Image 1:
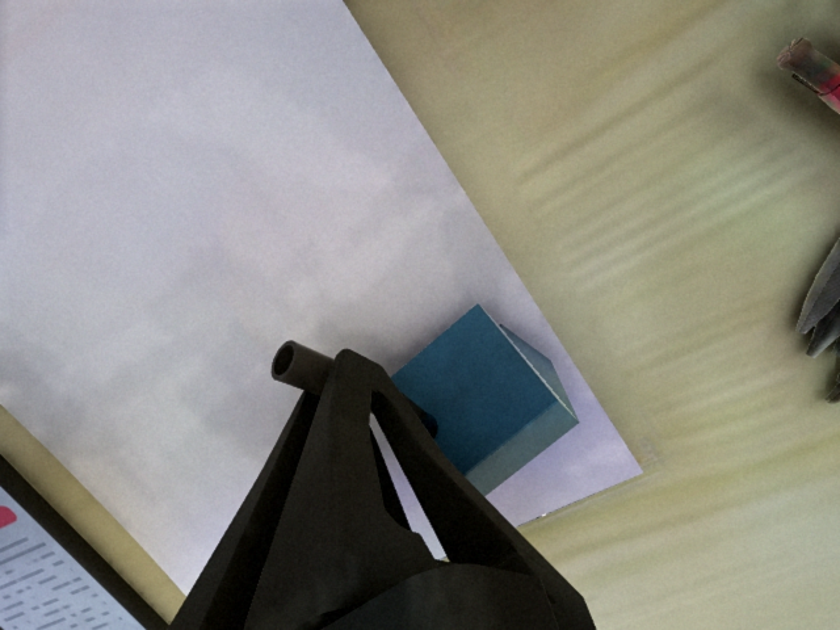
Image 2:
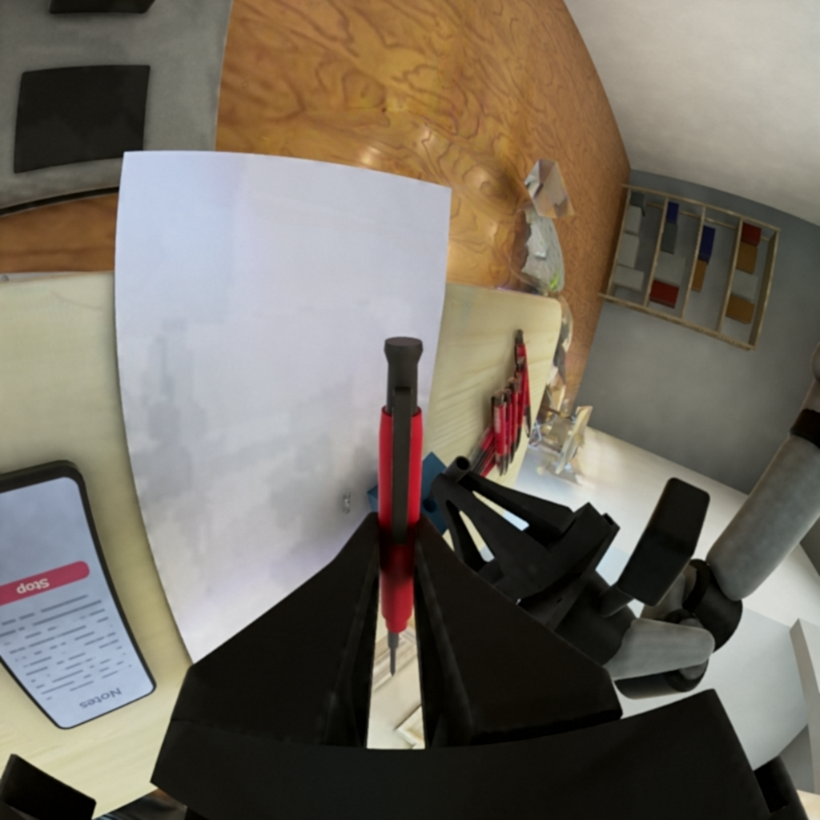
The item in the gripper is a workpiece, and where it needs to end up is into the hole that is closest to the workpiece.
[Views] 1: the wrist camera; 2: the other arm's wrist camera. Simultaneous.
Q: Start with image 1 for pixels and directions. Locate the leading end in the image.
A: x=423, y=415

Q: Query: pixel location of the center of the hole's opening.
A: x=422, y=429

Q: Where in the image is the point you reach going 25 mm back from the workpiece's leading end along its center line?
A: x=364, y=392

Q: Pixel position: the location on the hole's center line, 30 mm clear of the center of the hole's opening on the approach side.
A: x=365, y=401

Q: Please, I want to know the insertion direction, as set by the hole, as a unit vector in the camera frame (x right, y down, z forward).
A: [0.50, 0.43, 0.76]

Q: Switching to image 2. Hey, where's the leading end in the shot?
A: x=428, y=499

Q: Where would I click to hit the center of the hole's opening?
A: x=429, y=505

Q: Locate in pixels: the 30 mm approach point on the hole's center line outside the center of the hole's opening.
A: x=456, y=486

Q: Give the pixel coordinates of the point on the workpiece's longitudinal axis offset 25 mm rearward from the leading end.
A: x=443, y=483

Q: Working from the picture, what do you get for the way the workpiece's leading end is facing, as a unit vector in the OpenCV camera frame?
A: [-0.33, 0.56, 0.76]

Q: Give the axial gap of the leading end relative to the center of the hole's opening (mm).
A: 0

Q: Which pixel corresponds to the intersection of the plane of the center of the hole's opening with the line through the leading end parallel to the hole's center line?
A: x=428, y=499

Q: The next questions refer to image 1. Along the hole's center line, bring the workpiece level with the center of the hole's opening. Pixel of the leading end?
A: x=423, y=416

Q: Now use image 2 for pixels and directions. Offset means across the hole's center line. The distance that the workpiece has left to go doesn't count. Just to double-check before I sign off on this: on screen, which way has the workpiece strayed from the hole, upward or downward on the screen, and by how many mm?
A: Upward, 4 mm

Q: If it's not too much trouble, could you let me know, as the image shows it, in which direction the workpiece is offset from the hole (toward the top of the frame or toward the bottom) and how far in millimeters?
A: Toward the top of the frame, 4 mm

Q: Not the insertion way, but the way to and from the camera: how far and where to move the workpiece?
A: 2 mm closer to the camera

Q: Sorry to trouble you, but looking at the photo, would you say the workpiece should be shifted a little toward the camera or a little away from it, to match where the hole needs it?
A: toward

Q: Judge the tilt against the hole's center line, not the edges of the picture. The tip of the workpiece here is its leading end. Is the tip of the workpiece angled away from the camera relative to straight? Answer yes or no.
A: yes

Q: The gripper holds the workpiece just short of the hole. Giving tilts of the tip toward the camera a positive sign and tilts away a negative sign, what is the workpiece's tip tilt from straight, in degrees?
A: -11°

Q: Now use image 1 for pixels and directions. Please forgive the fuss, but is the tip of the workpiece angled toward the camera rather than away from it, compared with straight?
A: Yes
